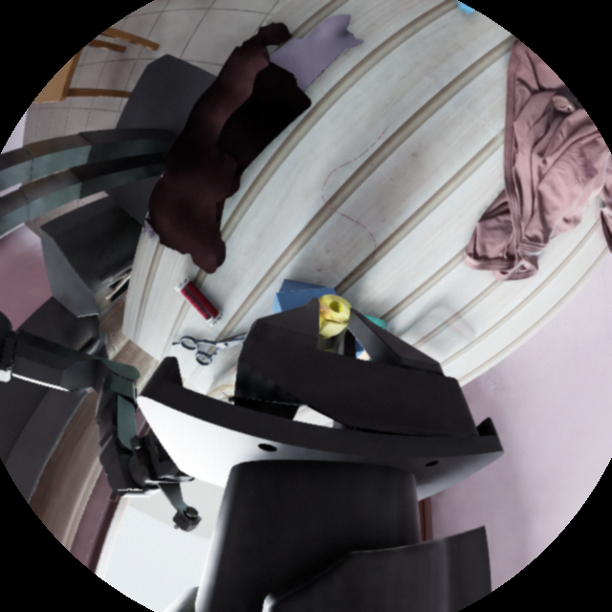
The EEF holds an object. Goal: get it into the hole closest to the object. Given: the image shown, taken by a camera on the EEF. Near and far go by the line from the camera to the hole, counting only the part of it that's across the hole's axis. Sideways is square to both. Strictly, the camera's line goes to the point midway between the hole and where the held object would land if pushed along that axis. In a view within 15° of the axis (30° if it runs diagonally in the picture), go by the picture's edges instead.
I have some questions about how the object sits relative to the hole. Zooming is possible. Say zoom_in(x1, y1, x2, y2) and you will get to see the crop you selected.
zoom_in(260, 290, 360, 390)
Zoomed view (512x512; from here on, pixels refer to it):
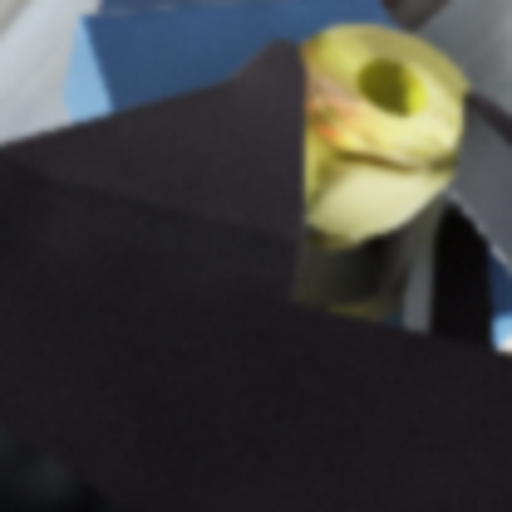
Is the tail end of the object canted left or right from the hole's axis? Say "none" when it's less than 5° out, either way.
none
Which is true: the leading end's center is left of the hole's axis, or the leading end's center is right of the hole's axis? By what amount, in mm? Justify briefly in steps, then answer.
Leading end at (323, 207), hole at (313, 215)
Gap along the axis ≈ 2.7 mm
Pushed straight in, it lands at (316, 219)
Its miss has a component of 4.9 px right
Scale that way ≈ 7.94 px/mm
Offset = 4.9 / 7.94 = 0.6 mm
So: right, 0.6 mm
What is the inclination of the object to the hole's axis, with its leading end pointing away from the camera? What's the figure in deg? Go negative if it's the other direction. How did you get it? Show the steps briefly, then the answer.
If it were straight, the object would be seen about 38° from end-on
It's seen about 42° from end-on
Its tail end leans 42 - 38 = 4° farther from the camera, so its leading end points closer to the camera
So: -4
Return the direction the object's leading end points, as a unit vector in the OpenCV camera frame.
[-0.29, 0.66, 0.70]
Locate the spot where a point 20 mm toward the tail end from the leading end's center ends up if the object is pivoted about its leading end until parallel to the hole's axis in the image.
(376, 111)
